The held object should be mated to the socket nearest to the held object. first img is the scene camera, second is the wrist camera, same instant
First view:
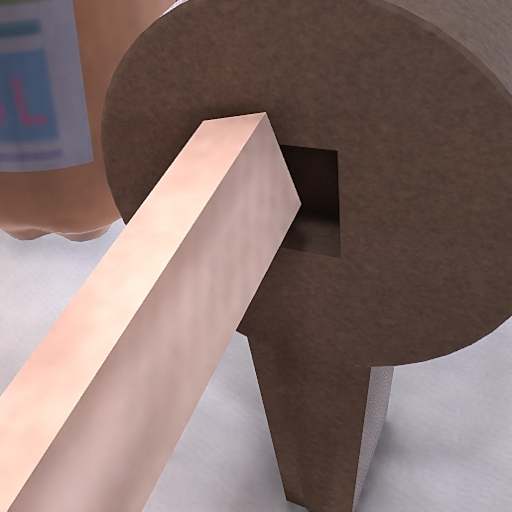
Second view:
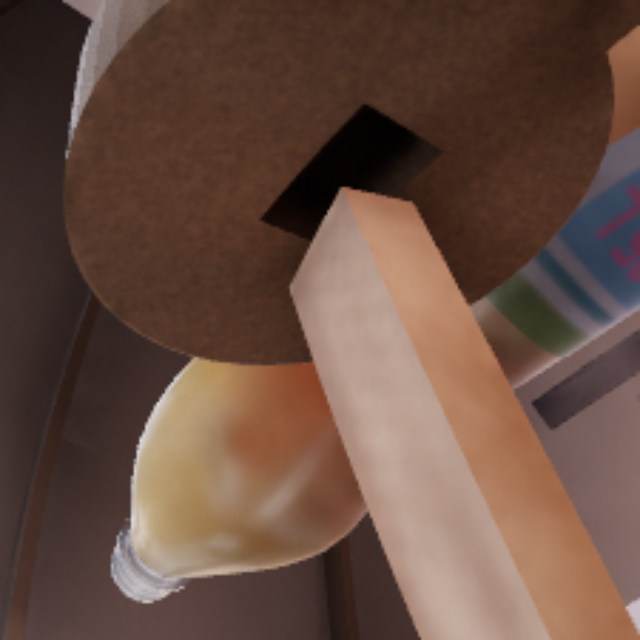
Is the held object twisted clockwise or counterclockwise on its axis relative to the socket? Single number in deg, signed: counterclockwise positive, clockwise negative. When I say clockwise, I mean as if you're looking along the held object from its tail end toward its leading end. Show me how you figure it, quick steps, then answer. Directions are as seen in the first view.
Across its leading end, its midline runs from (233, 116) to (270, 206)
Matched to the socket, that would run from (246, 116) to (258, 205)
So it's rolled about 14° counterclockwise
So: 14
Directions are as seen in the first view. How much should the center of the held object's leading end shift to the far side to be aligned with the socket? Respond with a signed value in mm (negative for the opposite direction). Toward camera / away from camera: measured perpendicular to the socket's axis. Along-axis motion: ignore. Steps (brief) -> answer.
The first view: leading end at (252, 162), socket at (295, 200)
The second view: leading end at (349, 244), socket at (350, 183)
Let g be the gap along the axis, d the offset away from the first view's camera, and s the offset to the right in the first view
s ≈ -9.7 mm
In the first view it looks -2.1 mm out along the axis: 0.64 g + 0.77 d + 0.04 s = -2.1
In the second view it looks -3.2 mm across the axis (right is positive): 1.0 d - 0.06 s = -3.2
Solving: g = 1.9 mm, d = -3.8 mm
So: 3.8
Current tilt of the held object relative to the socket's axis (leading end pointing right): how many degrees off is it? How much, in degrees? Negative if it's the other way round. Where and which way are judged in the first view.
-2
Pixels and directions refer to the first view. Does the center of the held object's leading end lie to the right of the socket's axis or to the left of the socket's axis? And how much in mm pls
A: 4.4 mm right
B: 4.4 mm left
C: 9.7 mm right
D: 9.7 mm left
D
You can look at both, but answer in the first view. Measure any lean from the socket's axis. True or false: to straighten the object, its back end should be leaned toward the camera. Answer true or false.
true
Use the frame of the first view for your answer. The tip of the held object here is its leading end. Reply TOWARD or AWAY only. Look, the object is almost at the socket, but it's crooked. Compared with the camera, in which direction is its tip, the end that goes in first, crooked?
TOWARD
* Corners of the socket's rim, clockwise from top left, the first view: (247, 140), (337, 150), (341, 258), (258, 243)
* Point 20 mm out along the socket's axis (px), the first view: (254, 269)
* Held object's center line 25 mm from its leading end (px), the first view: (194, 255)
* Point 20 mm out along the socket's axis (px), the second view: (382, 271)
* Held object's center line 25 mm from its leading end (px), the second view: (396, 355)
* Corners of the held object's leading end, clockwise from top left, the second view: (341, 186), (412, 202), (356, 295), (289, 287)
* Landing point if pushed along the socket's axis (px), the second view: (346, 236)
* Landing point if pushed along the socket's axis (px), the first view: (256, 156)
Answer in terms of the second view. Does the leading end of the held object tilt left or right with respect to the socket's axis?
Left
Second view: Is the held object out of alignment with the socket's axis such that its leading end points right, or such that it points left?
Left
